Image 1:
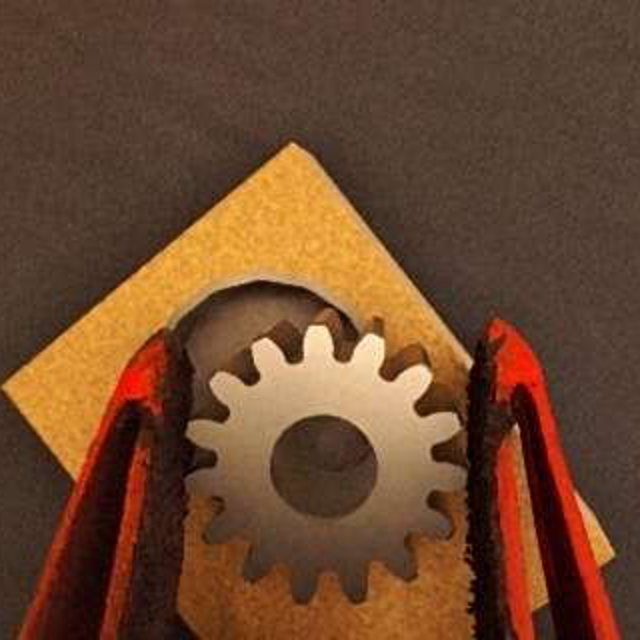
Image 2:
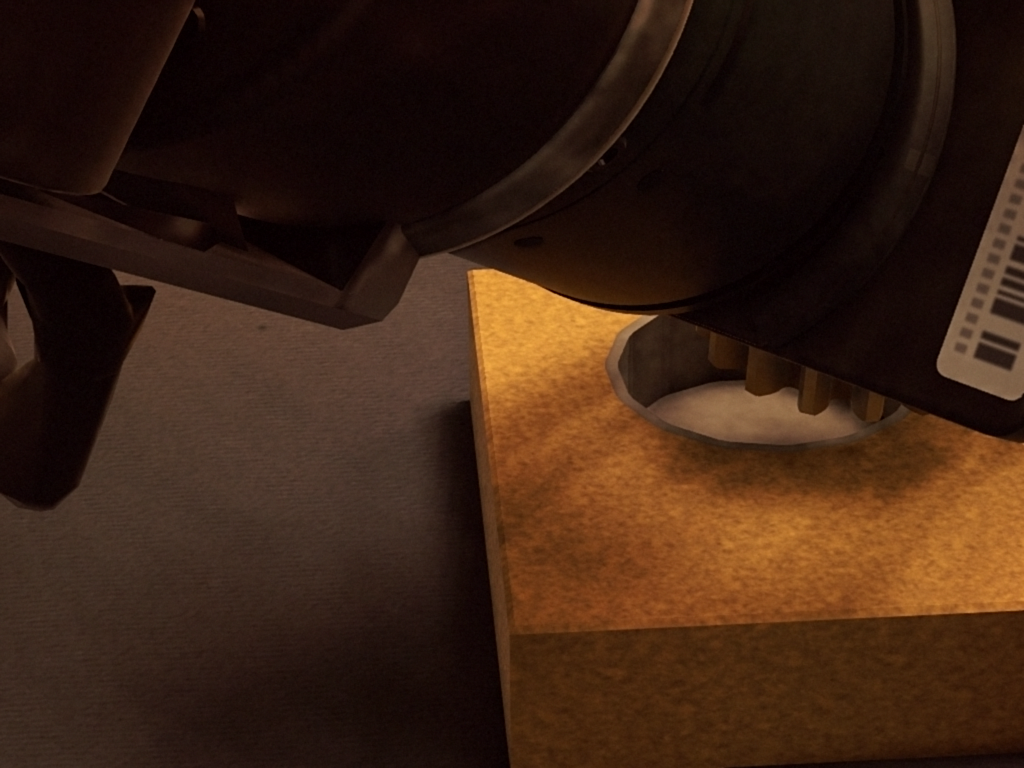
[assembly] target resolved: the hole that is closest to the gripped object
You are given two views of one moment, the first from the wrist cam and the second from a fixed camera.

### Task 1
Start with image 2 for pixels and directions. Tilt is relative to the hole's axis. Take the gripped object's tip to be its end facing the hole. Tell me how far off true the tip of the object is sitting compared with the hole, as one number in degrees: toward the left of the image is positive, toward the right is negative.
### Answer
3°
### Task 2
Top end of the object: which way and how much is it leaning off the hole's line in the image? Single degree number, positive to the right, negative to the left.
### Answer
3°
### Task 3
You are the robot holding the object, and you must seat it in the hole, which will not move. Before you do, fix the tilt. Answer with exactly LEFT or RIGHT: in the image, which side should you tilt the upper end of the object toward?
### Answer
LEFT
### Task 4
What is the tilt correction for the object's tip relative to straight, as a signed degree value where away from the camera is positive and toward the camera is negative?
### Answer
-2°
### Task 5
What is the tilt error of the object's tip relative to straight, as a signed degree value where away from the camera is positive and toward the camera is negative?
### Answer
+2°
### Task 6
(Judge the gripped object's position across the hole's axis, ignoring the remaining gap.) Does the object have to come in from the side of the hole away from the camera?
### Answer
No
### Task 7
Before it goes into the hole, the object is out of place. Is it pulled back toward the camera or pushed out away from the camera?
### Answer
Pulled back
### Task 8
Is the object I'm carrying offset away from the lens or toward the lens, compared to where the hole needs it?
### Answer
It's offset toward the lens.
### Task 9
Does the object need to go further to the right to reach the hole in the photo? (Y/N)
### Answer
N
